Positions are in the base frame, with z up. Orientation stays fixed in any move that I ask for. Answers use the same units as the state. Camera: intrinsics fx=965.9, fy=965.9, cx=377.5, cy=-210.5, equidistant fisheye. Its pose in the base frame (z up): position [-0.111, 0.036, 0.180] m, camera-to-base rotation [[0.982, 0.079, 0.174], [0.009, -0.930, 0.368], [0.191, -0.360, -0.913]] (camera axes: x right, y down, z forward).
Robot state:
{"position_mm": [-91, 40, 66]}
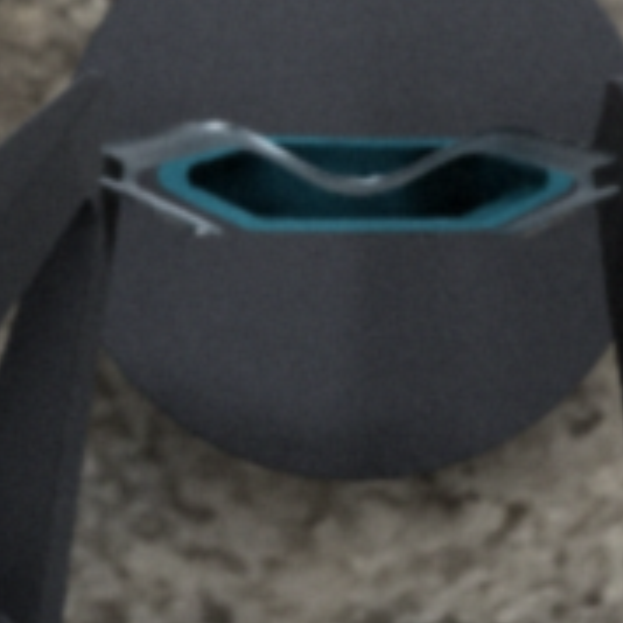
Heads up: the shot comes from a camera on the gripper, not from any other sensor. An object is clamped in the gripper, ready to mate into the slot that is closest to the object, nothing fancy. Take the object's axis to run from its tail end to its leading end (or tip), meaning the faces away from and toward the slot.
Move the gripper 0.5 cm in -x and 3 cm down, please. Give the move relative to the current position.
[-5, 0, -30]
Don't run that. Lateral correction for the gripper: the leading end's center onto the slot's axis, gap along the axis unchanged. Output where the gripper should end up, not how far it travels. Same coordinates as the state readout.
[-83, 40, 66]
